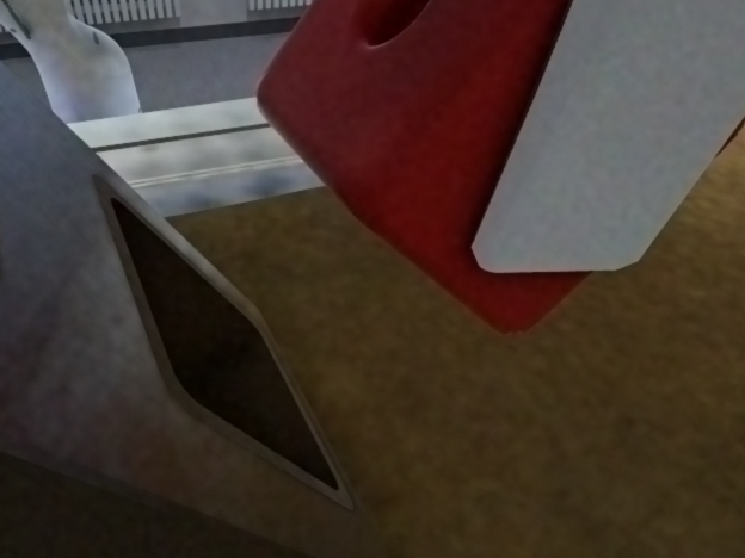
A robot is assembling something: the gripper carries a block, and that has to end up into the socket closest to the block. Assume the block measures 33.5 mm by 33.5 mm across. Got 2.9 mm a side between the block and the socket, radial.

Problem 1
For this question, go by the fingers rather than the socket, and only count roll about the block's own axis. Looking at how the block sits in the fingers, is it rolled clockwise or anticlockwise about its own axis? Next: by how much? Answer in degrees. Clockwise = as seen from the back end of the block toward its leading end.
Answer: anticlockwise, 3°
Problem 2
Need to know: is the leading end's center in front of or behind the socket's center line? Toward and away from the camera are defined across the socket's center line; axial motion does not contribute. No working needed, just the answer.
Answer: in front
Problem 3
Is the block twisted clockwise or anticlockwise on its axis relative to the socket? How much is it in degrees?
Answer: clockwise, 5°
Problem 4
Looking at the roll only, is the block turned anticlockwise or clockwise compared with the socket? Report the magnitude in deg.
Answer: clockwise, 5°
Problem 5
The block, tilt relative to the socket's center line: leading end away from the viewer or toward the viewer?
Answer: away
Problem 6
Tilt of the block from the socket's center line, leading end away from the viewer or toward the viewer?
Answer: away
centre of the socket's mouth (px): (231, 350)
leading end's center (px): (378, 224)
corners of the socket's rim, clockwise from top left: (106, 188), (257, 327), (344, 495), (181, 392)
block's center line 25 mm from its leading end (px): (537, 40)
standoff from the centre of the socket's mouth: 26.4 mm
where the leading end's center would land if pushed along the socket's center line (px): (216, 350)
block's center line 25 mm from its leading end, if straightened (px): (559, 85)
